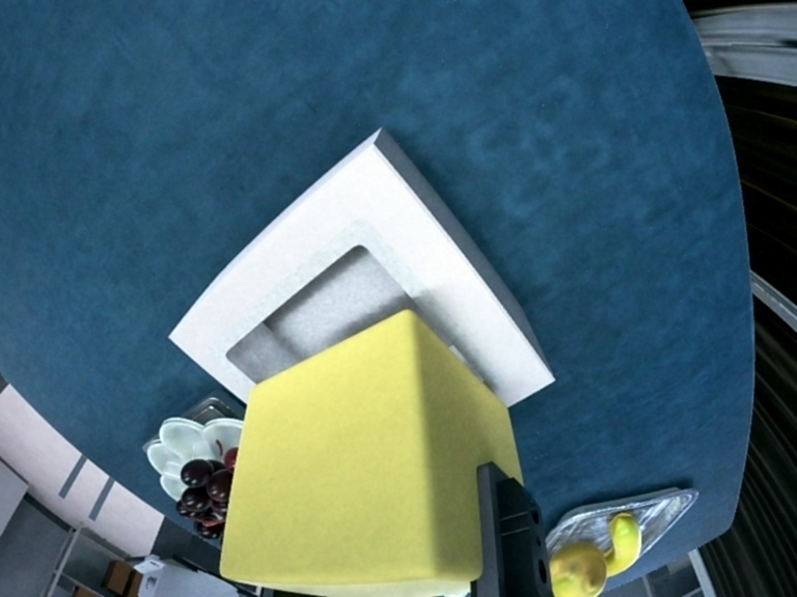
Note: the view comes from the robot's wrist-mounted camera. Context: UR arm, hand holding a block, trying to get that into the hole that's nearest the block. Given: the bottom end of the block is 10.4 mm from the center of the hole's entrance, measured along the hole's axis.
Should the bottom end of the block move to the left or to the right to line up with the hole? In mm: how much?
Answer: Left, 13.0 mm

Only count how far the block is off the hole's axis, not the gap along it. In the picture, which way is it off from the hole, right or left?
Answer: right

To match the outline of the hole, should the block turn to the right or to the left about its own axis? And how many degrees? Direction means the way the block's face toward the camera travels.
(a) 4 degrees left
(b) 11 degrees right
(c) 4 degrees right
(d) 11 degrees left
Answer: a

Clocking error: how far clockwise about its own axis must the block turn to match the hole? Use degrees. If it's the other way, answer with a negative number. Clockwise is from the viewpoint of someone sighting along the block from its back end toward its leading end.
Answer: -4

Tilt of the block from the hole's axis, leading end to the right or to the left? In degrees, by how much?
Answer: Left, 4 degrees

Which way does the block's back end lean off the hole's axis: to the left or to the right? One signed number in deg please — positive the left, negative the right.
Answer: -4

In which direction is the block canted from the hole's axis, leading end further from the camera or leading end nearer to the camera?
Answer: Nearer

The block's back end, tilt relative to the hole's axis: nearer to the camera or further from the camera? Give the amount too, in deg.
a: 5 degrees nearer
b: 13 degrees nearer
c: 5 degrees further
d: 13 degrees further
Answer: d

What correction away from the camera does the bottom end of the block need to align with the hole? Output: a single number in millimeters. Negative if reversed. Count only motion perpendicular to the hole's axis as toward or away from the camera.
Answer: -2.9

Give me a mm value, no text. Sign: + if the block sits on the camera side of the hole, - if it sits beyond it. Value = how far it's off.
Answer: -2.9

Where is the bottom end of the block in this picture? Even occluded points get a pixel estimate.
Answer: (383, 398)

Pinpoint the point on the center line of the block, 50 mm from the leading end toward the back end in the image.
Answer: (384, 533)

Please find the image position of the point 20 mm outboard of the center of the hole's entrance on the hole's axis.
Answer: (345, 408)

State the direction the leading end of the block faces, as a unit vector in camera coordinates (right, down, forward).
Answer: [-0.03, -0.69, 0.73]

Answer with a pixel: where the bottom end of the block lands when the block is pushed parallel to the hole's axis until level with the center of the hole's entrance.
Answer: (384, 380)

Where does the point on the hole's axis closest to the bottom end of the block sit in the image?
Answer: (348, 389)
